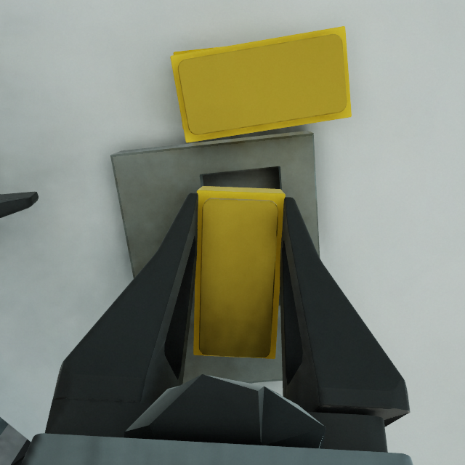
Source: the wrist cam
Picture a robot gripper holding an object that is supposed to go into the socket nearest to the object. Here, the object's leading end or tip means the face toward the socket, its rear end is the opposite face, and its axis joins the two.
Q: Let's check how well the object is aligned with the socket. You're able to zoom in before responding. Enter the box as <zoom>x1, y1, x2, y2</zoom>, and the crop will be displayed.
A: <zoom>100, 150, 360, 410</zoom>
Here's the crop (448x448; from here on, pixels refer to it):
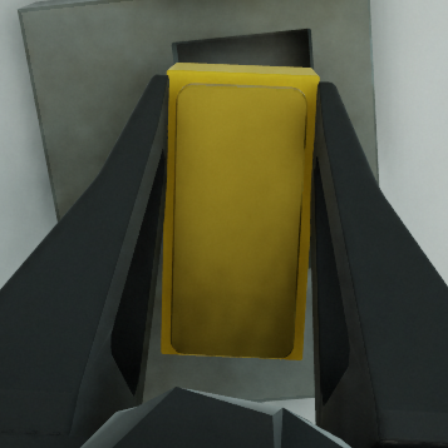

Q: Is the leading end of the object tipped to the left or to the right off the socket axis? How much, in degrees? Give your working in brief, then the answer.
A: Leading end at (238, 197)
20 mm back along its center line: (237, 222)
If it were straight, that would be at (237, 231)
The difference has a component of 0.3 px to the left
At about 4.69 px/mm, that's 0.3 / 4.69 = 0.1 mm
Its rear end leans asin(0.1 / 20) = 0° that way
=> 0°

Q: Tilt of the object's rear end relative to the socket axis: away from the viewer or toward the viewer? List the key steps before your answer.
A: Leading end at (238, 197)
20 mm back along its center line: (237, 222)
If it were straight, that would be at (237, 231)
The difference has a component of 9.0 px toward the viewer
At about 4.32 px/mm, that's 9.0 / 4.32 = 2.1 mm
Its rear end leans asin(2.1 / 20) = 6° that way, so its leading end points away from the viewer
=> Toward

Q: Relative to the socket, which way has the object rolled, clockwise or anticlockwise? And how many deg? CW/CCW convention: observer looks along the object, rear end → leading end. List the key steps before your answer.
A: Across its leading end, its midline runs from (172, 194) to (304, 200)
Matched to the socket, that would run from (173, 203) to (304, 191)
So it's rolled about 8° clockwise
=> 8° clockwise

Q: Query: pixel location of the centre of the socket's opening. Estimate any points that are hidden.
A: (253, 159)

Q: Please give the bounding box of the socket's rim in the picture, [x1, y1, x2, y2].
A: [171, 28, 328, 277]

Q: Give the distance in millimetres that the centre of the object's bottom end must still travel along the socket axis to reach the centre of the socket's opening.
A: 25.9 mm

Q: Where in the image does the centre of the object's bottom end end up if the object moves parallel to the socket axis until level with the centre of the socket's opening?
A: (239, 163)
